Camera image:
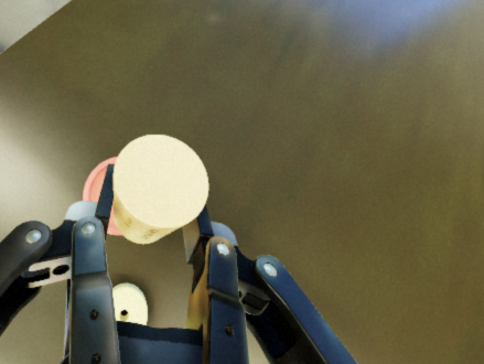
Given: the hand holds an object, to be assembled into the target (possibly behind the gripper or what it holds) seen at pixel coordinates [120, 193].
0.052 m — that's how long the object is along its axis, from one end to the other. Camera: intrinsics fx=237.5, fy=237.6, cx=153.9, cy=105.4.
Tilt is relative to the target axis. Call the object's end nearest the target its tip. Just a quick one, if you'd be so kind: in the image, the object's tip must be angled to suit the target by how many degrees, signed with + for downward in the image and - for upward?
-17.5°

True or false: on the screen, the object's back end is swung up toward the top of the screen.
True

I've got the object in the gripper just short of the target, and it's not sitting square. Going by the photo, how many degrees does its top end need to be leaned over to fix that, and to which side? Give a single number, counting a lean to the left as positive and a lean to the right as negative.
7.0°

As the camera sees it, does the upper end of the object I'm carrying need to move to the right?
No

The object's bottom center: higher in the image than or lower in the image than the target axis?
Lower

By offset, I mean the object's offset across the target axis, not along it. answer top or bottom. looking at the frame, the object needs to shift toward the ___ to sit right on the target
top
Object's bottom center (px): (142, 210)
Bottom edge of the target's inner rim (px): (119, 228)
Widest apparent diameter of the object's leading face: 63 px
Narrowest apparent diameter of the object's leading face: 58 px
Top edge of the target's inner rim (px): (122, 161)
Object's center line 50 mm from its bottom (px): (161, 176)
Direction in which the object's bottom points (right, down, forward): [-0.22, 0.64, 0.73]
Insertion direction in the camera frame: [-0.10, 0.39, 0.91]
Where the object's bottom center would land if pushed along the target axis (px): (141, 210)
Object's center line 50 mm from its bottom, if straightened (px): (149, 211)
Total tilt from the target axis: 19.0°
